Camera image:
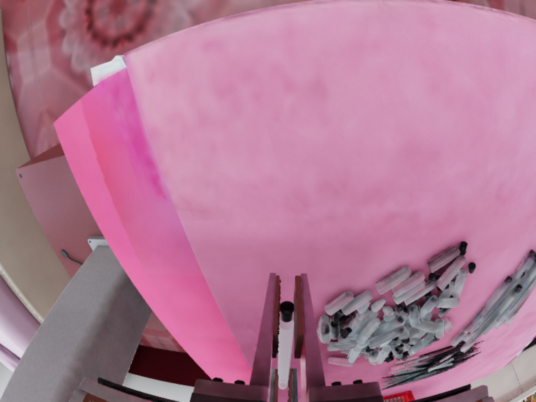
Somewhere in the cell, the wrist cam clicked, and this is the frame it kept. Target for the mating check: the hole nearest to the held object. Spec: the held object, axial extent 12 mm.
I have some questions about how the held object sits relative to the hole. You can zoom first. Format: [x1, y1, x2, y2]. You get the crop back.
[240, 290, 340, 390]
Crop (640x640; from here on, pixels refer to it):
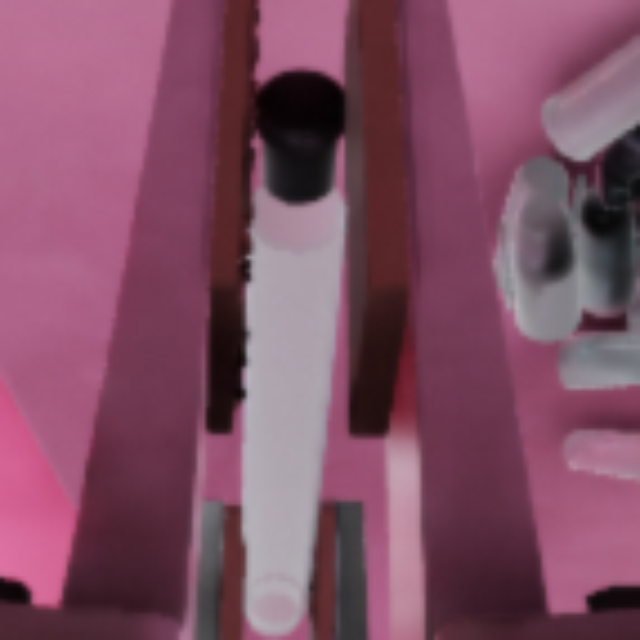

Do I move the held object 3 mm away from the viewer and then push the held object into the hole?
Not yet. That move goes the wrong way. Tilt the held object's tail end 3.6° toward the viewer, pivoting on its leading end. Shift the held object 3 mm toward the viewer. Then guide it straight in.

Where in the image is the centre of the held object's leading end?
[299, 177]

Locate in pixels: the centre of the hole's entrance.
[297, 213]

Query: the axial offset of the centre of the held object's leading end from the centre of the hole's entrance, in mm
3

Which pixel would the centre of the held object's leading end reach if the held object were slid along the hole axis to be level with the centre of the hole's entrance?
[298, 192]

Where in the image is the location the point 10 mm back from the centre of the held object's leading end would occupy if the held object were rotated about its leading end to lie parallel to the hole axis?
[301, 115]
